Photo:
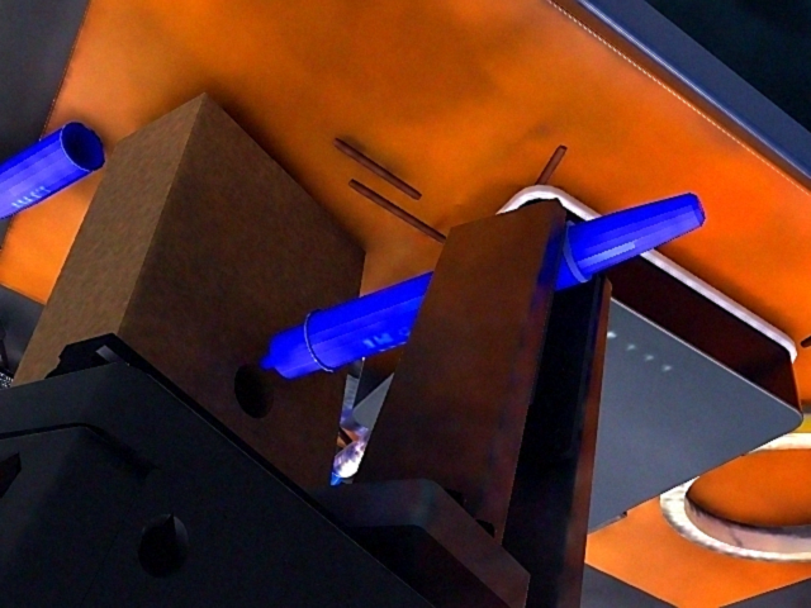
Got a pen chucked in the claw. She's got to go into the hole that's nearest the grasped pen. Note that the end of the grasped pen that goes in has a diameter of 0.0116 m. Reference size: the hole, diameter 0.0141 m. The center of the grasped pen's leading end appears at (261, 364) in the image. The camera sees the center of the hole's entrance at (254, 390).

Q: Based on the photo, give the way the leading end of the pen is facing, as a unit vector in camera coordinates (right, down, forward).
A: [-0.83, 0.30, 0.47]

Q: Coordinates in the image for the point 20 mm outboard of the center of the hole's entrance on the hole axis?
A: (317, 371)

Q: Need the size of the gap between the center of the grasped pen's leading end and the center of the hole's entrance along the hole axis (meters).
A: 0.002 m

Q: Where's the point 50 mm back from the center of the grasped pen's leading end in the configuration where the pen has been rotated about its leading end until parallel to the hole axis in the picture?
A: (429, 310)

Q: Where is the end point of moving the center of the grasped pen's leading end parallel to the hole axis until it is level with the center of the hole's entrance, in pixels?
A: (255, 366)

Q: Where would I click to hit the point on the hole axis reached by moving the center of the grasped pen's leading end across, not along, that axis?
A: (260, 388)

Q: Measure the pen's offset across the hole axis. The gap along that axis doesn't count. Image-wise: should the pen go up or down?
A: Down

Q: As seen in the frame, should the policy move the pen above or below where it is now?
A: Below

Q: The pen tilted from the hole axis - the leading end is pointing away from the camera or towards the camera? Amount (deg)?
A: Towards, 1°

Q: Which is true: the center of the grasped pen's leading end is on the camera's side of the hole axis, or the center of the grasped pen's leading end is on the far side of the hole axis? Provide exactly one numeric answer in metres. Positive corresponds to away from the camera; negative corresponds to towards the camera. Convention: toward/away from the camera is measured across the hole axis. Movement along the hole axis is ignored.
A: 0.003

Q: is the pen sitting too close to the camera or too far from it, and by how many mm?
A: too far from the camera, 3 mm

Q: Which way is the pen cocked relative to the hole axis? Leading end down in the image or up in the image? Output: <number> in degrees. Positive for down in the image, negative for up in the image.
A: 1

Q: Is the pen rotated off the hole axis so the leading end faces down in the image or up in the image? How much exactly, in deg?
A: Down, 1°

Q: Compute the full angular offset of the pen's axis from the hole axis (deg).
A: 2°
